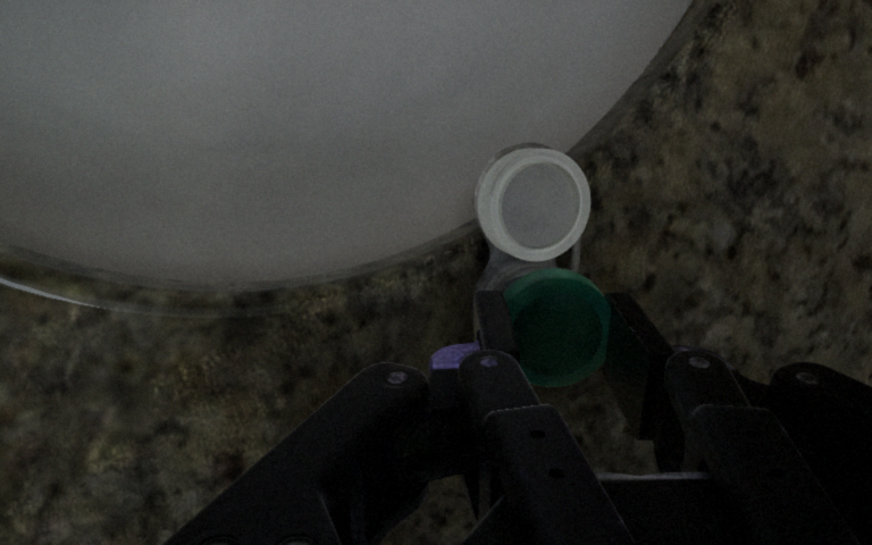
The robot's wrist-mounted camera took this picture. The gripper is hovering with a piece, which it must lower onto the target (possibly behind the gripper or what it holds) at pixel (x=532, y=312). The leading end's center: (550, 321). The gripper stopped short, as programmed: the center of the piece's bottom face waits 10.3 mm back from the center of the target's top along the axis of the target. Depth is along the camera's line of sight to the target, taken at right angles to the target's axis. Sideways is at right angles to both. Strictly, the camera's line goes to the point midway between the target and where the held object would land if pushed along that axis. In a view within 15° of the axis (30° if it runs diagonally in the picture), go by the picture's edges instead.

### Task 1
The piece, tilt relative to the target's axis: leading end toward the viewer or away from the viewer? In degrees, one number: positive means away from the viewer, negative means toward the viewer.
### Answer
10

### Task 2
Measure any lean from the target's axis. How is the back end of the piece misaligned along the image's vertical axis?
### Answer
Tilted down

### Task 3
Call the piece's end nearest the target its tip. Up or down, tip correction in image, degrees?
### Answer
Down 15°

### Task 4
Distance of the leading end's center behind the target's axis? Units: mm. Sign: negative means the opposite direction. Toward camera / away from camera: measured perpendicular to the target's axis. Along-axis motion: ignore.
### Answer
0.1
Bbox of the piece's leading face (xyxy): [493, 267, 607, 371]
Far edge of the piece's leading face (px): (593, 350)
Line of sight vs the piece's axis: 26°
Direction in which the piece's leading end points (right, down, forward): [-0.01, -0.33, 0.94]
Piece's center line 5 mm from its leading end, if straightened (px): (558, 326)
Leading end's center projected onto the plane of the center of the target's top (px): (533, 311)
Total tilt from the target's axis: 18°
